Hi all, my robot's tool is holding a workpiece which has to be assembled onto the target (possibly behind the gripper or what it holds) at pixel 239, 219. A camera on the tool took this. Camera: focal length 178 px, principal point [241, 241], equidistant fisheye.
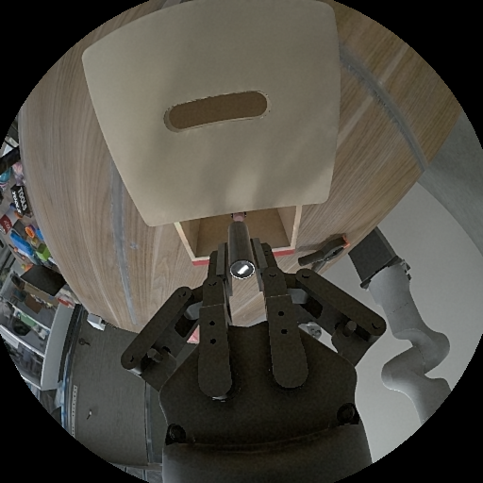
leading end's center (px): [238, 229]
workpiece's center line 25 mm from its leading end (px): [239, 244]
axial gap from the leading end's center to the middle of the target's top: 12.6 mm
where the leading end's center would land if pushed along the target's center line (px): [237, 221]
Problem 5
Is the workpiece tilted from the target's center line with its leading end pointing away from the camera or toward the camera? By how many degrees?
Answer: 14° away
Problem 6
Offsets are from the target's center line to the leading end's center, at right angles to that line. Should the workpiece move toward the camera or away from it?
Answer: toward
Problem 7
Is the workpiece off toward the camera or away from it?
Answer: away
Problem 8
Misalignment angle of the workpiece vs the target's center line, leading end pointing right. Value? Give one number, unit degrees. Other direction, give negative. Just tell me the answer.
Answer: -1
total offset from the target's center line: 3.1 mm
